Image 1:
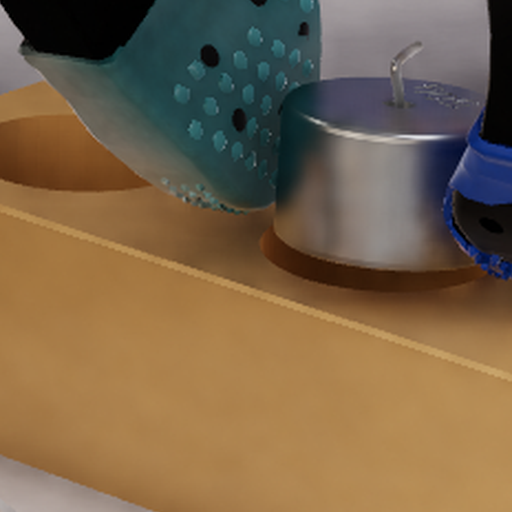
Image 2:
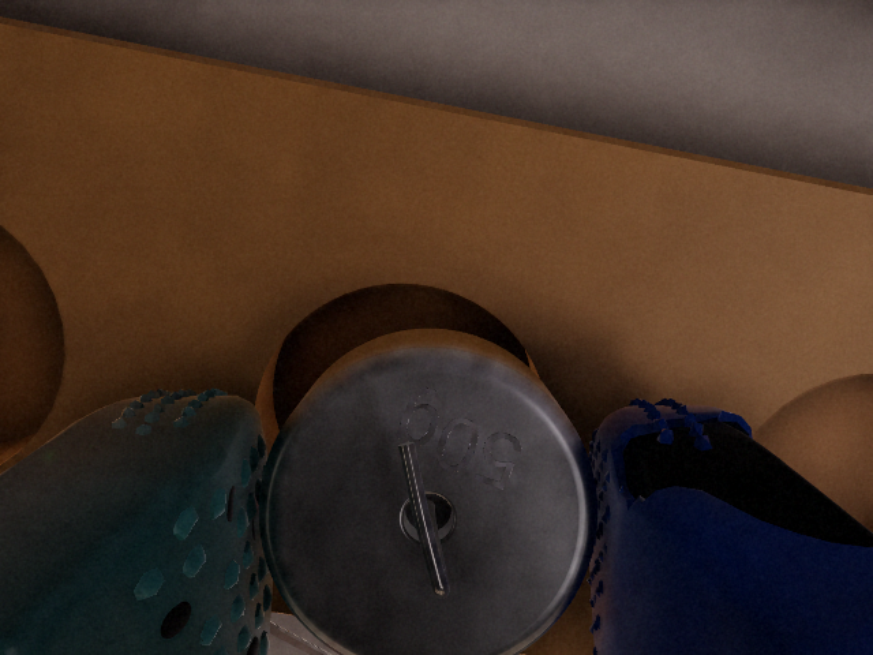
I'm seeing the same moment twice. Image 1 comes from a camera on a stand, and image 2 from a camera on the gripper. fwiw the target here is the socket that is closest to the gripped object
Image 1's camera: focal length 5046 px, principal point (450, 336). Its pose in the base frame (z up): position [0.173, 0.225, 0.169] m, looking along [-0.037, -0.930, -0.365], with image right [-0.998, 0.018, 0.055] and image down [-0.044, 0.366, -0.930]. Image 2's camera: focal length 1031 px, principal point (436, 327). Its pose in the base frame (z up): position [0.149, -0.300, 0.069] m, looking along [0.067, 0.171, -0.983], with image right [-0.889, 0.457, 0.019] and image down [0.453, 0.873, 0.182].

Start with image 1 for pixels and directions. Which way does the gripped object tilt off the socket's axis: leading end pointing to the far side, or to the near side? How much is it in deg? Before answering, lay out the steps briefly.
If it were straight, the gripped object would be seen about 70° from end-on
It's seen about 74° from end-on
Its rear end leans 74 - 70 = 4° to the far side, so its leading end points to the near side
Final answer: Near side, 4°
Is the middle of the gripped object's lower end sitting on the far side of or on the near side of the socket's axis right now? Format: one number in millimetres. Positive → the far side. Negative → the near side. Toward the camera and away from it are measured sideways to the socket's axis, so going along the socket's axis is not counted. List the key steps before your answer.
Image 1: leading end at (389, 240), socket at (380, 248)
Image 2: leading end at (429, 469), socket at (401, 429)
Let g be the gap along the axis, d the offset away from image 1's camera, and s the offset to the right in image 1
s ≈ 0.9 mm
In image 1 it looks 0.9 mm out along the axis: 0.94 g + 0.35 d = 0.9
In image 2 it looks 3.3 mm out along the axis: 0.28 g - 0.84 d - 0.47 s = 3.3
Solving: g = 2.3 mm, d = -3.7 mm
Final answer: -3.7
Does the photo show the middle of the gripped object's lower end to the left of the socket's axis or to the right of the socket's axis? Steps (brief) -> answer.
Leading end at (389, 240), socket at (380, 248)
Gap along the axis ≈ 2.3 mm
Pushed straight in, it lands at (387, 261)
Its miss has a component of 8.2 px right
Scale that way ≈ 9.42 px/mm
Offset = 8.2 / 9.42 = 0.9 mm
Final answer: Right
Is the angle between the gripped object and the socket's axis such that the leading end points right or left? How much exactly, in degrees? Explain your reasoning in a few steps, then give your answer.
Leading end at (389, 240)
20 mm back along its center line: (403, 55)
If it were straight, that would be at (398, 60)
The difference has a component of 4.5 px right
At about 9.58 px/mm, that's 4.5 / 9.58 = 0.5 mm
Its rear end leans asin(0.5 / 20) = 1° that way, so its leading end points left
Final answer: Left, 1°
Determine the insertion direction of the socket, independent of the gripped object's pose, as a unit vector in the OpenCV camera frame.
[-0.05, 0.93, 0.36]
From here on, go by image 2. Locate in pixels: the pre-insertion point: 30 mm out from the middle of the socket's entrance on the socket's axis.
(393, 572)
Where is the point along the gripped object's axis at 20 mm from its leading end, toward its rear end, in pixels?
(427, 540)
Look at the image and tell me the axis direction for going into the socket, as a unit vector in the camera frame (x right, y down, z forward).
[-0.02, -0.18, 0.98]
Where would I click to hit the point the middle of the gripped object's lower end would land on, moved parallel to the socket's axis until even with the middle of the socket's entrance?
(428, 461)
